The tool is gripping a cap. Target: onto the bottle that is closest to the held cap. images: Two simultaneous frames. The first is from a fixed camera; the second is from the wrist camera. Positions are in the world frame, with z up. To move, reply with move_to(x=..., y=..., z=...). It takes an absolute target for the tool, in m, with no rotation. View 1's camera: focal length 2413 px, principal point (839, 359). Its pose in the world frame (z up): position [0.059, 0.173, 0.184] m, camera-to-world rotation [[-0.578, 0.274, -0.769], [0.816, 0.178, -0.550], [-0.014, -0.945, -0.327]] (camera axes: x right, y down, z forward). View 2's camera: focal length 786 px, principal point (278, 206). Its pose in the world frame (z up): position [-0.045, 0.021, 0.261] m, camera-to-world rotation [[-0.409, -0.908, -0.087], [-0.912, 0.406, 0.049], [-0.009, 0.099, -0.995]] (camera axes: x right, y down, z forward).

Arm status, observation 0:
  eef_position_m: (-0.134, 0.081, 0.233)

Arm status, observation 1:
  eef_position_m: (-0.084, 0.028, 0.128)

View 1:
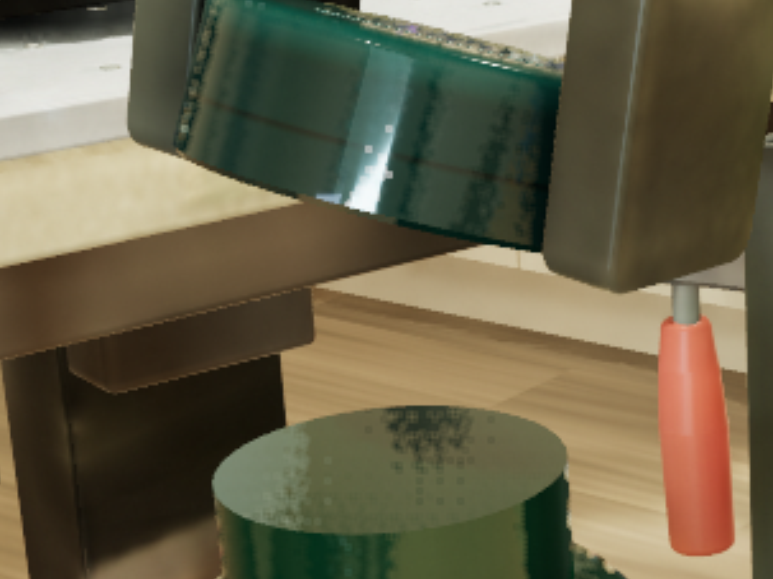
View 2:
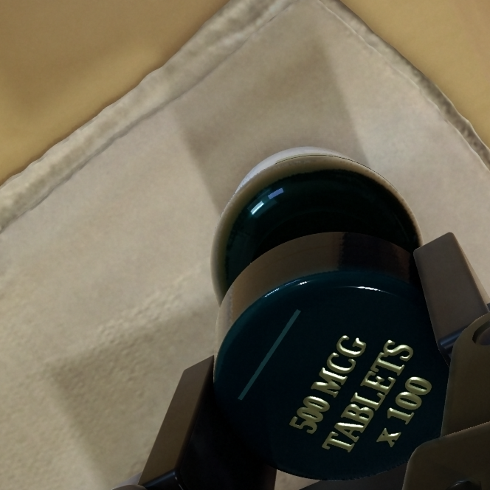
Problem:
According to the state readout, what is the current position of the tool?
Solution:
(-0.084, 0.028, 0.128)

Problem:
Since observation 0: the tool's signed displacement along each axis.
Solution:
(0.050, -0.053, -0.105)
